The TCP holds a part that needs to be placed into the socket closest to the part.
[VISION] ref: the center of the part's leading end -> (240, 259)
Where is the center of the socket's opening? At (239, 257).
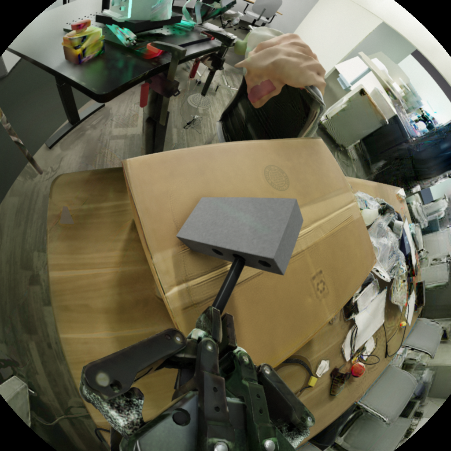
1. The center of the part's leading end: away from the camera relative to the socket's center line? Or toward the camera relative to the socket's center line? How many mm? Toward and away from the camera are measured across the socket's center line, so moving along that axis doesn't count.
Unclear from this view: somewhere between 2.0 mm toward and 10.0 mm away. A closer look or another angle would help.

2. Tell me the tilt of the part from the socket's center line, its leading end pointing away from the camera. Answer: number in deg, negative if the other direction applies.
4

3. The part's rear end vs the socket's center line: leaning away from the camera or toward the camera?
toward

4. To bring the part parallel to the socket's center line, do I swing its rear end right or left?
left

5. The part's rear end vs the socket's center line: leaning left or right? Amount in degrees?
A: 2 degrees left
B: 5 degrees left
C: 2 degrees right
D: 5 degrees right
C

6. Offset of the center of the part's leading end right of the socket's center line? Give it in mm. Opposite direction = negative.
2.1
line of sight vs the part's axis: 69 degrees
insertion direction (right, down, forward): [0.45, -0.80, 0.40]
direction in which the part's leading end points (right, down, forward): [0.42, -0.78, 0.47]

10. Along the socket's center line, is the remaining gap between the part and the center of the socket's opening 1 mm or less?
yes
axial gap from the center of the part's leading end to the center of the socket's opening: 0.7 mm
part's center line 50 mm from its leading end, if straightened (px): (214, 310)
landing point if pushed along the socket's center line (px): (240, 259)
